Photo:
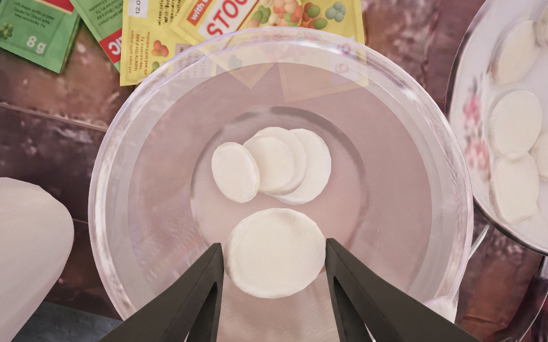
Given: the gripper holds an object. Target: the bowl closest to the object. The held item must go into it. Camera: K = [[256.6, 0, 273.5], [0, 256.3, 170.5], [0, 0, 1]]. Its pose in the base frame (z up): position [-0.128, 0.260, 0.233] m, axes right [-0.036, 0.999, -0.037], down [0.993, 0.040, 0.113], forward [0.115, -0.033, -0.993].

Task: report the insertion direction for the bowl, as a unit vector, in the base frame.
[0.00, 0.00, -1.00]
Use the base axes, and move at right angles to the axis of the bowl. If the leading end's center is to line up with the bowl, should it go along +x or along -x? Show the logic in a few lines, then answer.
Move right ≈ -0.2 mm, along [0.04, 1.00, 0.00]
Move farther from the camera ≈ -8.1 mm, along [1.00, -0.04, 0.00]
x: -0.2 × 0.04 + -8.1 × 1.0 = -8.1 mm
Final answer: -x
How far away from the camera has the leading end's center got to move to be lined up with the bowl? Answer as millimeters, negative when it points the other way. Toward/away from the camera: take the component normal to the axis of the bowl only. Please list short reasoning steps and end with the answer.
Leading end at (274, 251), bowl at (275, 229)
Gap along the axis ≈ 6.0 mm
Pushed straight in, it lands at (275, 245)
Its miss has a component of 16.7 px farther from the camera
Scale that way ≈ 2.07 px/mm
Offset = 16.7 / 2.07 = 8.1 mm
Final answer: -8.1
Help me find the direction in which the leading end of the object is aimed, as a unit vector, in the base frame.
[0.08, -0.02, -1.00]
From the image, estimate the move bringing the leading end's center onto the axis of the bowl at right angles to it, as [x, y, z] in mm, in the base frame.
[-8.1, 0.1, 0.0]
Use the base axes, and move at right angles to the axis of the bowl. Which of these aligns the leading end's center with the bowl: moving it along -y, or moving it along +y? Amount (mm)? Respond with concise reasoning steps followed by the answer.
Move right ≈ -0.2 mm, along [0.04, 1.00, 0.00]
Move farther from the camera ≈ -8.1 mm, along [1.00, -0.04, 0.00]
y: -0.2 × 1.0 + -8.1 × -0.04 = 0.1 mm
Final answer: +y, 0.1 mm
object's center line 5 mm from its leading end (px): (274, 255)
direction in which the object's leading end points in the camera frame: [0.01, -0.04, 1.00]
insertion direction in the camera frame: [0.04, -0.11, 0.99]
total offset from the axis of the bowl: 8.1 mm
